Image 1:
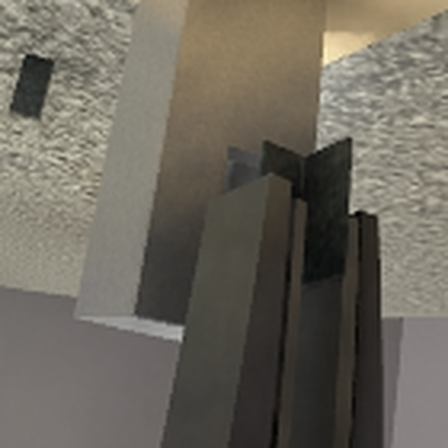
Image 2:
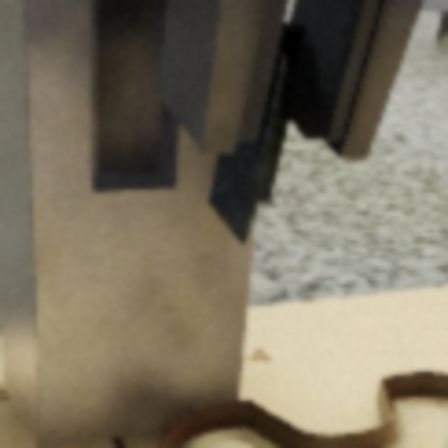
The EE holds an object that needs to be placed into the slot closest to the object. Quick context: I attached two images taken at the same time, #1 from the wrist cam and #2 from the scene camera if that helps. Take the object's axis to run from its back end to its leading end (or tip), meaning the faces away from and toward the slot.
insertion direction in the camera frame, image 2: [-0.54, -0.51, 0.67]
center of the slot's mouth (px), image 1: (247, 222)
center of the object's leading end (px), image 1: (277, 216)
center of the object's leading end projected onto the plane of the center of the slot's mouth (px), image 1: (208, 232)
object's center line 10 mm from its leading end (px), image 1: (319, 200)

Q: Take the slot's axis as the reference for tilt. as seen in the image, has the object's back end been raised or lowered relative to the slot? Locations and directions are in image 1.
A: it's been raised.

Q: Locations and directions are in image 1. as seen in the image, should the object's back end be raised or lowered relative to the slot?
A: it should be lowered.
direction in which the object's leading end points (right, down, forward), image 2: [-0.50, -0.61, 0.62]
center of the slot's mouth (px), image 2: (137, 96)
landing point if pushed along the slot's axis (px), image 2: (193, 69)

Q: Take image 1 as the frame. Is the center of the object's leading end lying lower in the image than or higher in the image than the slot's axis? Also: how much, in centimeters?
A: lower, 0.02 cm

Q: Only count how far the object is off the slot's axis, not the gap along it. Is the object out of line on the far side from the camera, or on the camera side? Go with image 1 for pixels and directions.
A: On the camera side, 9.1 mm.
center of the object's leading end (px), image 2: (255, 114)

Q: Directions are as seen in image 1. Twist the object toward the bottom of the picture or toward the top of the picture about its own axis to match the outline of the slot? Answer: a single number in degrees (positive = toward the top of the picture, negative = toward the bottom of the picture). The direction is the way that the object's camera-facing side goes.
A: -4

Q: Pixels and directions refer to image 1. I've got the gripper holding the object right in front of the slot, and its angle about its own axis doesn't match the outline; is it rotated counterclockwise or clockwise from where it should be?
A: It's rotated 4° clockwise from where it should be.

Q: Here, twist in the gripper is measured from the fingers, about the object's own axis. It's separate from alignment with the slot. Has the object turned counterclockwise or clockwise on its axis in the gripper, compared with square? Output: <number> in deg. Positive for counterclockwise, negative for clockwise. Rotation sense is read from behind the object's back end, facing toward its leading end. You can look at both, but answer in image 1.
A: 0
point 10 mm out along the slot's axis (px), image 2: (163, 119)
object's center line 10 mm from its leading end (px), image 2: (288, 148)
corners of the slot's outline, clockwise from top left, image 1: (228, 145), (280, 162), (265, 300), (209, 287)

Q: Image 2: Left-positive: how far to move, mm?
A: 8.8 mm

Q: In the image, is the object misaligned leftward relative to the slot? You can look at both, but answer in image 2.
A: No
